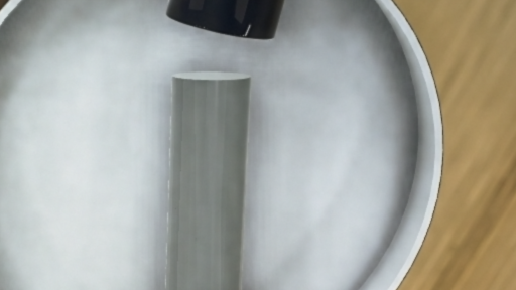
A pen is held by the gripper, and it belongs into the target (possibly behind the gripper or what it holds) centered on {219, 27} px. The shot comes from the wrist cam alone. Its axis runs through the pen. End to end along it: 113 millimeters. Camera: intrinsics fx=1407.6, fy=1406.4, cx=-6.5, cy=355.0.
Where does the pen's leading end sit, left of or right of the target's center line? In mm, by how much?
0 mm

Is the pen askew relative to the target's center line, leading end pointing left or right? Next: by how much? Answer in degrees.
left, 12 degrees

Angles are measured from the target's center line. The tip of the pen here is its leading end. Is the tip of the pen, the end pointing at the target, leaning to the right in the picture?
No

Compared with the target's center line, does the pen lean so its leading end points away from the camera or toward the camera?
away

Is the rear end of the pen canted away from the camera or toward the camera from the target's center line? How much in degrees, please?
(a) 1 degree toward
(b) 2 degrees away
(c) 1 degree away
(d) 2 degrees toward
d

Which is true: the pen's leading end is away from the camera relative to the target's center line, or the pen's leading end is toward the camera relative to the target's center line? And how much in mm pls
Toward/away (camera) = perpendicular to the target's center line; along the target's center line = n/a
away, 2 mm

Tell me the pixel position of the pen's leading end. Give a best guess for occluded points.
(211, 75)

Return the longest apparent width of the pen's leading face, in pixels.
79 px

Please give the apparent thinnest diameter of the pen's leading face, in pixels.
8 px

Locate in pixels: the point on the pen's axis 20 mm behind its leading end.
(204, 247)

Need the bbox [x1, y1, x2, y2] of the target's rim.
[173, 16, 265, 38]

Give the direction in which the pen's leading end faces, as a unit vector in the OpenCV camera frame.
[-0.01, -0.96, -0.29]

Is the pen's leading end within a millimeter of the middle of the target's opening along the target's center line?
no

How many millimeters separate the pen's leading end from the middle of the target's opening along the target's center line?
6 mm
